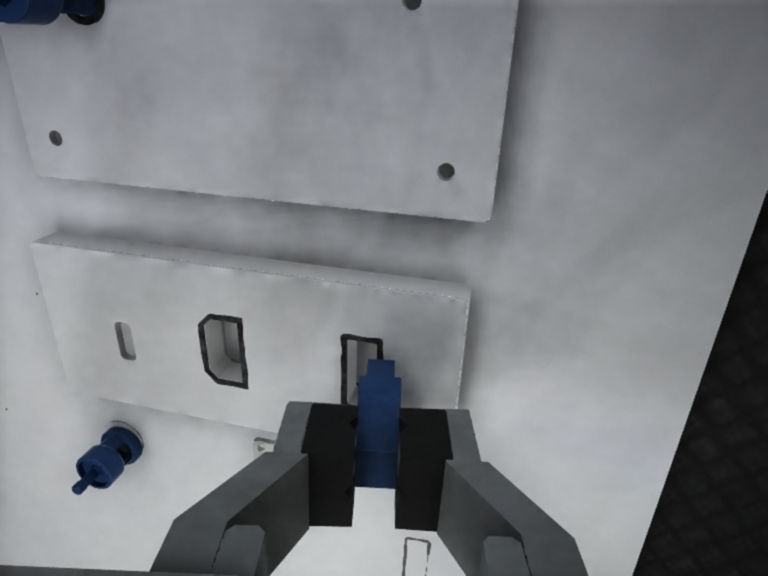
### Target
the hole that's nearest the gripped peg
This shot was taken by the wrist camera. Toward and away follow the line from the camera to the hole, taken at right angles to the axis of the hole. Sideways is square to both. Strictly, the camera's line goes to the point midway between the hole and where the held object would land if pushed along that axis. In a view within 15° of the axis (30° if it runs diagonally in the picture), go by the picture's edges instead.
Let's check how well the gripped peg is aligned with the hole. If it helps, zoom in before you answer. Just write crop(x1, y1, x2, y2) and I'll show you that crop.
crop(280, 330, 460, 510)
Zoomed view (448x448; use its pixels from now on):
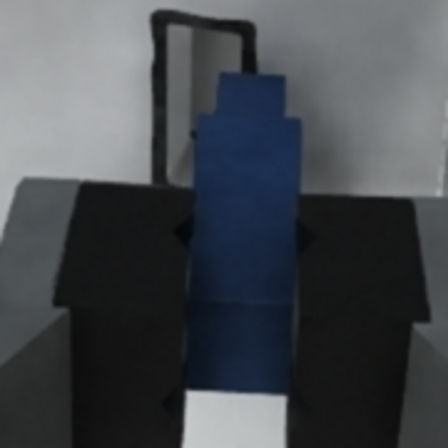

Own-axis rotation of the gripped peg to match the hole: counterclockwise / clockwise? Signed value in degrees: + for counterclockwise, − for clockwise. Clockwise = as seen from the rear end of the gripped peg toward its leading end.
0

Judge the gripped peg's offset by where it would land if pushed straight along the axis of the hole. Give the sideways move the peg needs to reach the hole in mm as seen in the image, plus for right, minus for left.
-5.6 mm
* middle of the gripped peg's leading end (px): (248, 152)
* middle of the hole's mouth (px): (202, 113)
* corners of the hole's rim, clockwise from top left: (166, 22), (243, 35), (237, 200), (164, 186)
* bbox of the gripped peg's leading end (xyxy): [213, 71, 285, 229]
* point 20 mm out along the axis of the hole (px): (137, 245)
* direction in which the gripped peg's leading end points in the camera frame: [0.02, -0.43, 0.90]
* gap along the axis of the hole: 2.2 mm
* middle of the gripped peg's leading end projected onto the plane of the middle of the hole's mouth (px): (253, 139)
